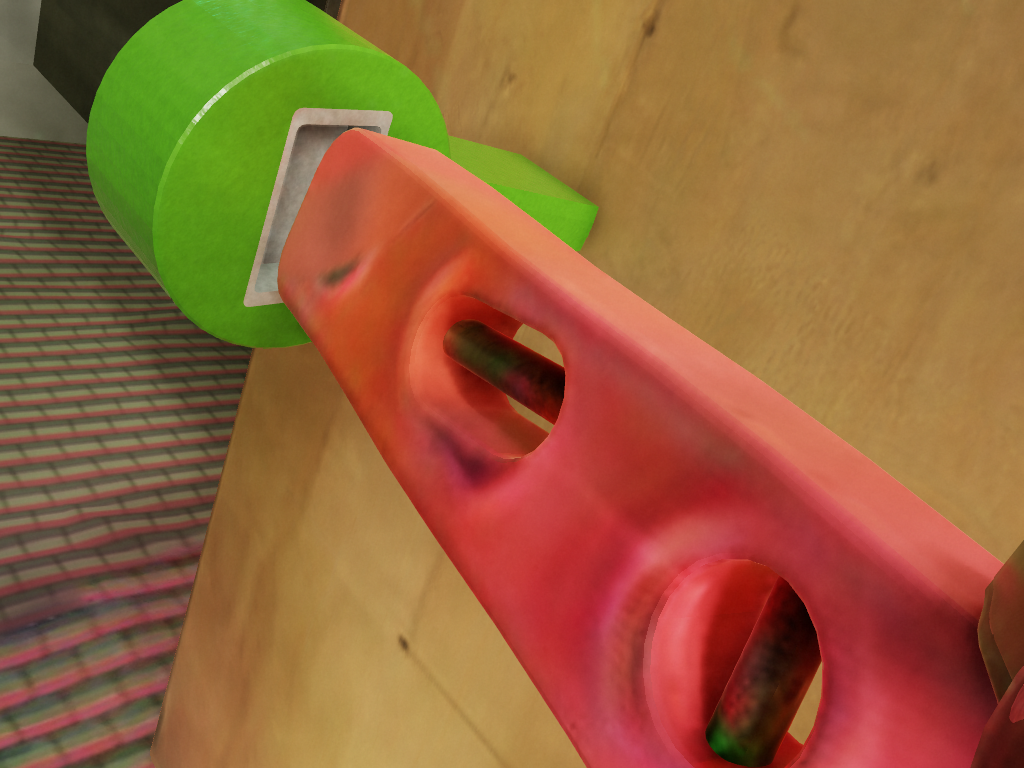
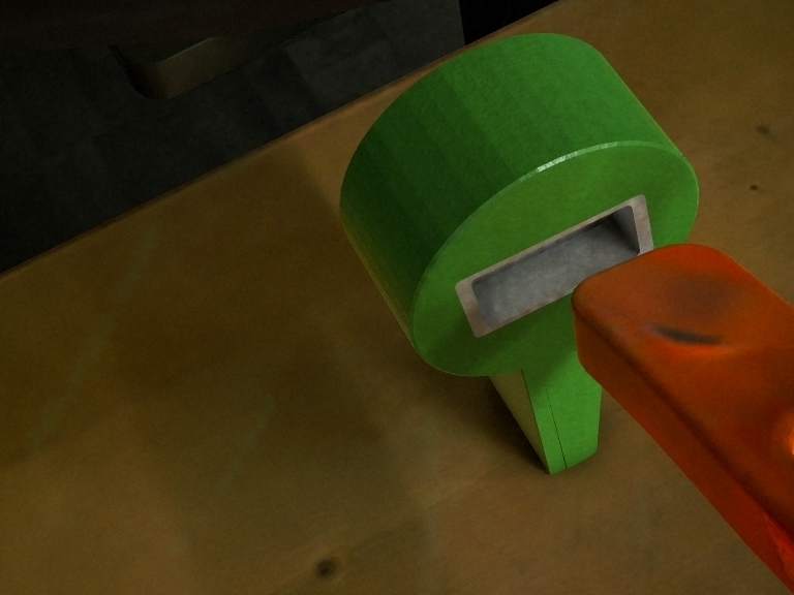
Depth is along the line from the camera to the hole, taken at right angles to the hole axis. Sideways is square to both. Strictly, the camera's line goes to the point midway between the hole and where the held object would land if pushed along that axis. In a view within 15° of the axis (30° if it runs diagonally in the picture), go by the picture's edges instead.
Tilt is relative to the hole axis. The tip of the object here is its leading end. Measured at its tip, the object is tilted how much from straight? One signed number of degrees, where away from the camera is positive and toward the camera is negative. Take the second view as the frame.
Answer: +11°

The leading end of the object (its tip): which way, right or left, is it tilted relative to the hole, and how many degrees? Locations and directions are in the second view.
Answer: Left, 8°

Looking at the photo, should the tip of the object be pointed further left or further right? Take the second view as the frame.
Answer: It should be pointed further right.

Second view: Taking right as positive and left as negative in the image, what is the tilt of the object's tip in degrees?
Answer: -8°

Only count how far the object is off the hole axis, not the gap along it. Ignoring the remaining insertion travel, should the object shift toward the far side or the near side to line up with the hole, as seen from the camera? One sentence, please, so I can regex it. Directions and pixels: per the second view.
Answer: It should shift toward the far side.

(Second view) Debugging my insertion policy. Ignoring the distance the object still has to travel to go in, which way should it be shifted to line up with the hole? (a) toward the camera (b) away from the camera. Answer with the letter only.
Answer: b

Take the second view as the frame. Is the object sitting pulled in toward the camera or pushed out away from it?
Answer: Pulled in toward the camera, 3.5 mm.

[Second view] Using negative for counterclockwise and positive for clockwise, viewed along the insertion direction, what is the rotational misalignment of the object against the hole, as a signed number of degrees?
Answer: +10°

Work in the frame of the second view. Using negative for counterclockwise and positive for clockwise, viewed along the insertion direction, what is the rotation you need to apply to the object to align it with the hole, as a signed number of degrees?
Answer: -10°

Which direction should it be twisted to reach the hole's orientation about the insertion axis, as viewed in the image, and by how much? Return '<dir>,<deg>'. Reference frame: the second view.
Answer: counterclockwise,10

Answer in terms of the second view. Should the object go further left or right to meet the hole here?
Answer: left
